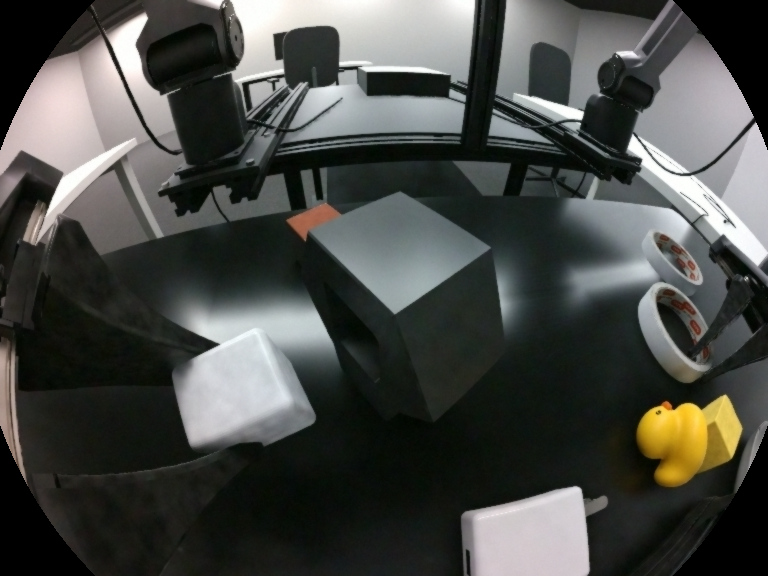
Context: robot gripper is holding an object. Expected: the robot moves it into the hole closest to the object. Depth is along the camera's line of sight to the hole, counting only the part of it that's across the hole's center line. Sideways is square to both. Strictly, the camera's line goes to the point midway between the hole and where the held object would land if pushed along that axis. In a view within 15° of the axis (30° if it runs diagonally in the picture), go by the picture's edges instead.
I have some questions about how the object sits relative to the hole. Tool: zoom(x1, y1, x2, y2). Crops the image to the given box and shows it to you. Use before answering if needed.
zoom(150, 180, 420, 450)
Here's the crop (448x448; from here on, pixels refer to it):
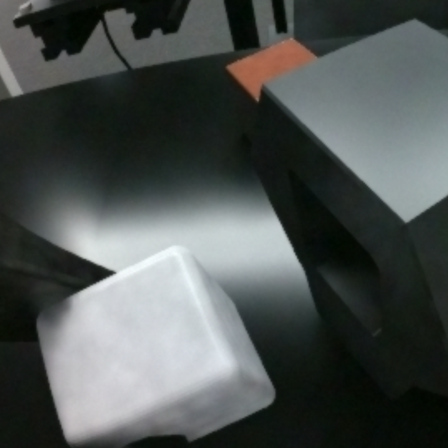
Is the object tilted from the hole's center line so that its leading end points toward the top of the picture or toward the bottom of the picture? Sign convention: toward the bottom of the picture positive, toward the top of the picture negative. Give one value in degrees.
6
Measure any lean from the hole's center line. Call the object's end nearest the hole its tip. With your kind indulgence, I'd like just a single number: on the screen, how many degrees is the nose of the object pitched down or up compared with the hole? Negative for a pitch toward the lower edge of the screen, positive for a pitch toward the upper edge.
-6°
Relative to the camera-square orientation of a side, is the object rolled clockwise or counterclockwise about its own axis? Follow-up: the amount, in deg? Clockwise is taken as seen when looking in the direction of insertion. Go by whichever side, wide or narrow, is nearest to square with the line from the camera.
counterclockwise, 20°
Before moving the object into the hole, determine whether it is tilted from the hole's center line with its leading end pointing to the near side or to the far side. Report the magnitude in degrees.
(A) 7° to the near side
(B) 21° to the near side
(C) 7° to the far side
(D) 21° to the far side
A
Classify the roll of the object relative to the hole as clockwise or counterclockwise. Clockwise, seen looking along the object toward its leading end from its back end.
clockwise
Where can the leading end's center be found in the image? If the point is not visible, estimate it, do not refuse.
(235, 328)
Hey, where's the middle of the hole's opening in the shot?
(336, 261)
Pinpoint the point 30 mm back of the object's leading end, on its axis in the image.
(109, 387)
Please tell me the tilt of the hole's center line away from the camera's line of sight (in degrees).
76°
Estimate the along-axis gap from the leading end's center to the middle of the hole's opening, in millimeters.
24.3 mm
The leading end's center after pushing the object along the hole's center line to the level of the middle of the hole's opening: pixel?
(337, 263)
